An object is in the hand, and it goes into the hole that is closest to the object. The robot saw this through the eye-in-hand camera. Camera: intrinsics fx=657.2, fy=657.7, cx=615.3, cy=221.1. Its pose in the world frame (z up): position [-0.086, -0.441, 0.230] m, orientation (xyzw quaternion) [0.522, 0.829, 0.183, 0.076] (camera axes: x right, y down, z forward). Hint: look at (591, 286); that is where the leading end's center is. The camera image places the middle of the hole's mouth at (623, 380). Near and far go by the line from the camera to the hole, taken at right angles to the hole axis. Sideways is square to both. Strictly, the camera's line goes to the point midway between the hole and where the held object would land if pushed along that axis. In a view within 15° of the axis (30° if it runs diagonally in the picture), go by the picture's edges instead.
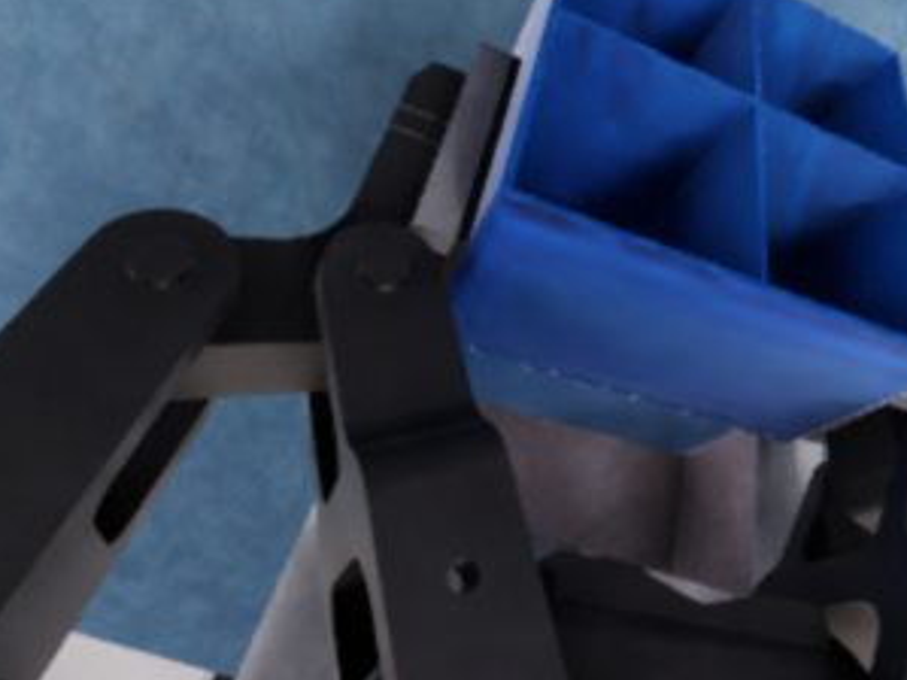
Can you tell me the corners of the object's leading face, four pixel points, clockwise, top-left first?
(487, 131), (716, 221), (711, 464), (406, 381)
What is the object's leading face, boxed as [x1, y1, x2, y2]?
[406, 131, 716, 464]
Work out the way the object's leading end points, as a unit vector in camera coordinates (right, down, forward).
[-0.43, 0.52, 0.74]
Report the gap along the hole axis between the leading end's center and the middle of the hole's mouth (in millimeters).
3.3
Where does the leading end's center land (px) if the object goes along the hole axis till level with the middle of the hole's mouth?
(585, 293)
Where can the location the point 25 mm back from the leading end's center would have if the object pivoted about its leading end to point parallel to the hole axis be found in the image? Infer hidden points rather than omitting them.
(644, 223)
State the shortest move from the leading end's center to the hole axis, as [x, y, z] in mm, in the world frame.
[8.2, 11.9, 13.8]
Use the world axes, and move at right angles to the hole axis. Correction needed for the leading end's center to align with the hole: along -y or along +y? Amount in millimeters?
11.9 mm +y
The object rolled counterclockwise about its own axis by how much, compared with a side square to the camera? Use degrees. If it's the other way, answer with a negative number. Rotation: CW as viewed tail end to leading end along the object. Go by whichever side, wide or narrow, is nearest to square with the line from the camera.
+28
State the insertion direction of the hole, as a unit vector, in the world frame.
[0.86, 0.00, -0.51]
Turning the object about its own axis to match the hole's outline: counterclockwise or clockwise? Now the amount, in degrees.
4° clockwise
